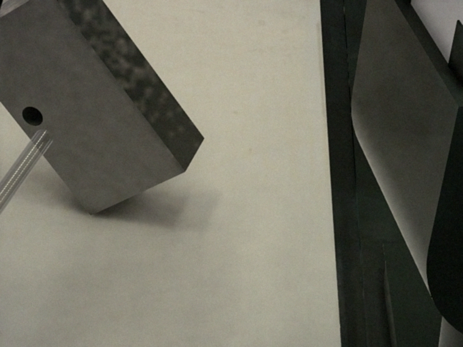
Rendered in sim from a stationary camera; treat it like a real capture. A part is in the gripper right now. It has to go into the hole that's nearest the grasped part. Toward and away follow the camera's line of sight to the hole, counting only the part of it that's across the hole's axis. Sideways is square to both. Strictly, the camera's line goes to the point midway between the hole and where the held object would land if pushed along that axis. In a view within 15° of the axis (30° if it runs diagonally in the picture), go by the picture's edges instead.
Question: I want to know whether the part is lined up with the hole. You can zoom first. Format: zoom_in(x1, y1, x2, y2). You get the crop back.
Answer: zoom_in(0, 90, 120, 210)
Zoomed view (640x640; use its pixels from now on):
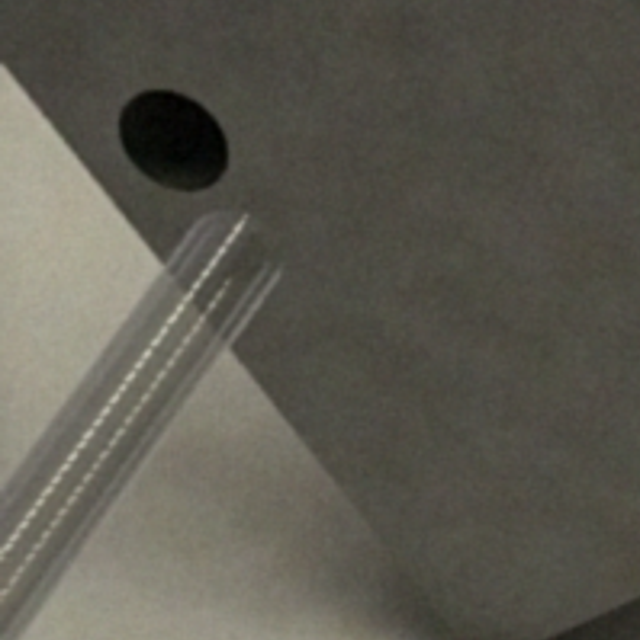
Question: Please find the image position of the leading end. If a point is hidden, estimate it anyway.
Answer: (236,251)
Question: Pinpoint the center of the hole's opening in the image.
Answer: (173,140)
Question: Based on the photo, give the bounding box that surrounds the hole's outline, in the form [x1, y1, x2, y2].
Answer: [118, 89, 229, 191]
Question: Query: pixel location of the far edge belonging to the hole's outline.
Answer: (146,176)
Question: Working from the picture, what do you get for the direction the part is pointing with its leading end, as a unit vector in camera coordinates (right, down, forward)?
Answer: [0.27, -0.55, 0.79]
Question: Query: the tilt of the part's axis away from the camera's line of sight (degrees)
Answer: 41°
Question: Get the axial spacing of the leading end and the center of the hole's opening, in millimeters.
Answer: 7.8 mm
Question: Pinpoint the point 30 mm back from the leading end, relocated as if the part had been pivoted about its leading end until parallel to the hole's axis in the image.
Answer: (50,496)
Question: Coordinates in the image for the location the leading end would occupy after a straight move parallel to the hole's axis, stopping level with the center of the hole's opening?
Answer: (281,191)
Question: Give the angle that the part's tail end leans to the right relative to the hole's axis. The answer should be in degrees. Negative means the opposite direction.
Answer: 1
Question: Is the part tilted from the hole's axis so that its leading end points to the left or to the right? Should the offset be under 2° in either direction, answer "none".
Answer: none
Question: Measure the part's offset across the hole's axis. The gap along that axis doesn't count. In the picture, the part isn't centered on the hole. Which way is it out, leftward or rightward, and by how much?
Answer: Rightward, 7.9 mm
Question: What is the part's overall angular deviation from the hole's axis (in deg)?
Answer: 1°
